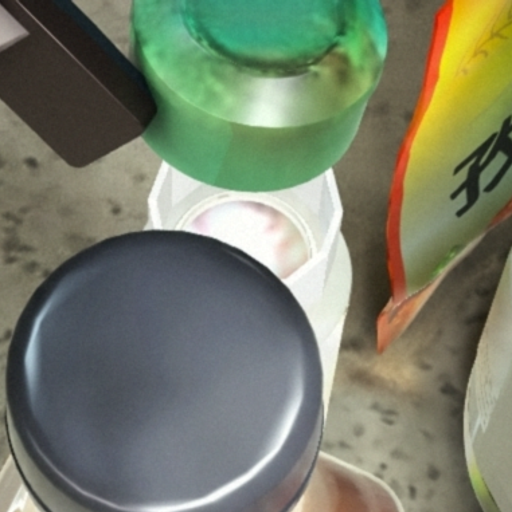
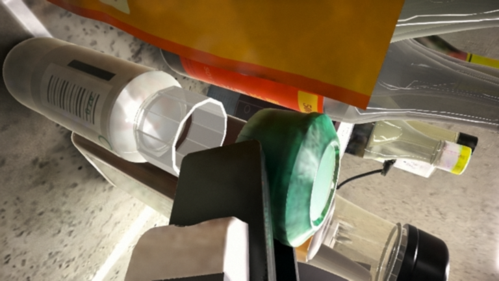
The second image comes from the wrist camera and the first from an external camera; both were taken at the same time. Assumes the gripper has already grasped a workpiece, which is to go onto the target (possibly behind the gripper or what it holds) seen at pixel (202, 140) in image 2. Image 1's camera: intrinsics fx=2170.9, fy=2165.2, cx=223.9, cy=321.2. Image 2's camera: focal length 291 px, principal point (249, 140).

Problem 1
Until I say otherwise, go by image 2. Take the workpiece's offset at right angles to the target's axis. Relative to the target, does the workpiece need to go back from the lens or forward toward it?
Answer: Back from the lens, 6.4 mm.

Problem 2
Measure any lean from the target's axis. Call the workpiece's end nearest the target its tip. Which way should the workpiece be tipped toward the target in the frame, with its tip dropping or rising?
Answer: rising

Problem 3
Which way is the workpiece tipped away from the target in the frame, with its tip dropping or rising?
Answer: dropping

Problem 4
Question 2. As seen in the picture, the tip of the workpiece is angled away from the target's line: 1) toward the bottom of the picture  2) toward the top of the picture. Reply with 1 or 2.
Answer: 1

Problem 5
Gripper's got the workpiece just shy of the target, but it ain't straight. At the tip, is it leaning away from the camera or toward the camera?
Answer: Away
